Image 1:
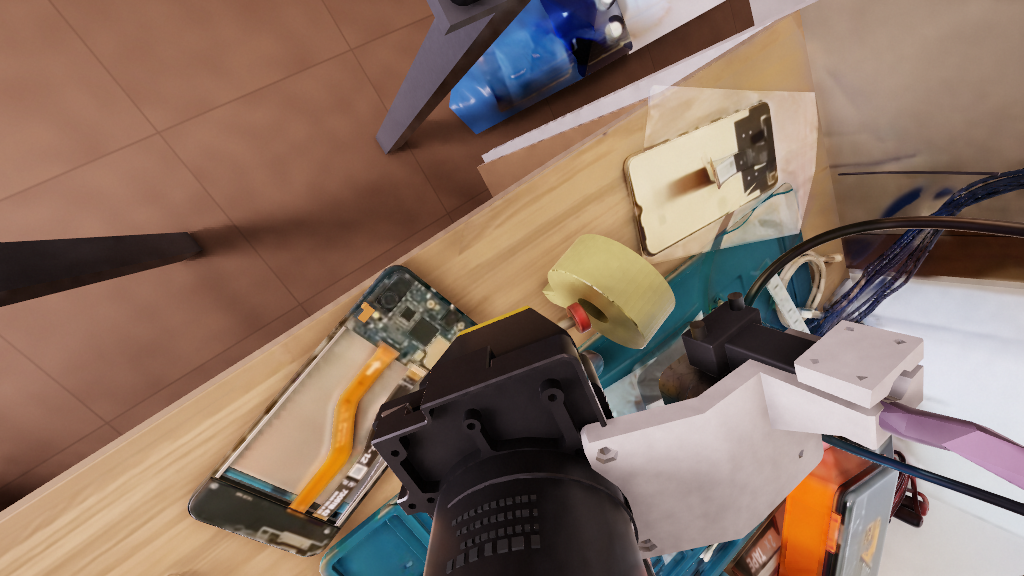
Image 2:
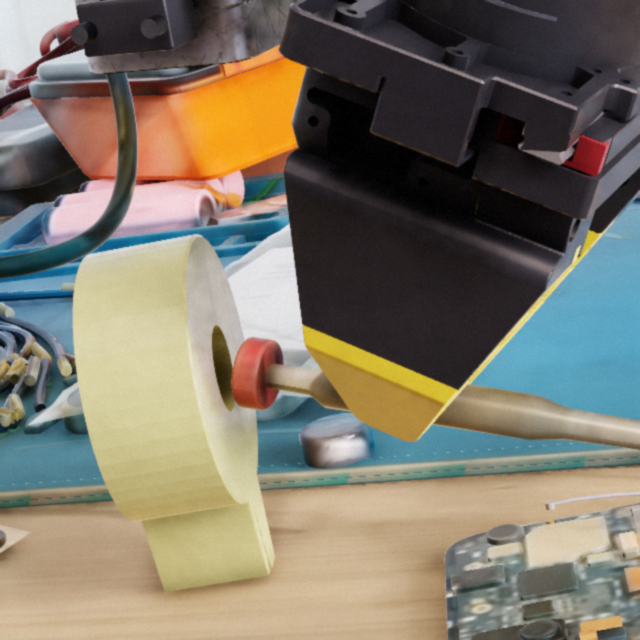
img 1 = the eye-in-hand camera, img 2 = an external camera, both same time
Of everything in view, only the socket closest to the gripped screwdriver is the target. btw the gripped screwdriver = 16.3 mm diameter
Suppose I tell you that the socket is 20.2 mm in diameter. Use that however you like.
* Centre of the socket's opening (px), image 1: [593, 310]
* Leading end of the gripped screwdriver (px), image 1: [583, 315]
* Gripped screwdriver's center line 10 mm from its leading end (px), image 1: [567, 323]
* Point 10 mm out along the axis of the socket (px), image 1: [581, 324]
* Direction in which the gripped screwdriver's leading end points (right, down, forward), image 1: [0.88, -0.46, 0.09]
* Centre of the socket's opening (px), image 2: [223, 368]
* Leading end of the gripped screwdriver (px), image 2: [244, 371]
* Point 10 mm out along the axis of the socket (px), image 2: [265, 360]
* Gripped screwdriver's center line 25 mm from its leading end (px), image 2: [345, 387]
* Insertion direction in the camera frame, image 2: [-0.97, 0.17, 0.16]
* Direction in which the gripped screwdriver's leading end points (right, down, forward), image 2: [-0.92, -0.14, 0.36]
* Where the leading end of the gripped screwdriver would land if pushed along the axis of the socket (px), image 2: [223, 375]
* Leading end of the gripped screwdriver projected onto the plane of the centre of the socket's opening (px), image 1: [589, 307]

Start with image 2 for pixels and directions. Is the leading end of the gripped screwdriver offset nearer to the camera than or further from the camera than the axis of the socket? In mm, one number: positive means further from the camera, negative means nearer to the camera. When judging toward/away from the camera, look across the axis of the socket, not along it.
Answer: -1.7

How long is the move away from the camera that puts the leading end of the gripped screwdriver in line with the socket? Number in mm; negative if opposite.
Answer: 1.7

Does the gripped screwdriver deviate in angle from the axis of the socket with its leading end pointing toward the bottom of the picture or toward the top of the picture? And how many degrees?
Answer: 18° up

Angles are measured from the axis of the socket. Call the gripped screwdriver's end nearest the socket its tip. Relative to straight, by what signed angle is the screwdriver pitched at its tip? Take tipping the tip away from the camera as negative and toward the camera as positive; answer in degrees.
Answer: -12°

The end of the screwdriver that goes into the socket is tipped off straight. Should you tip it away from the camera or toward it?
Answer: toward
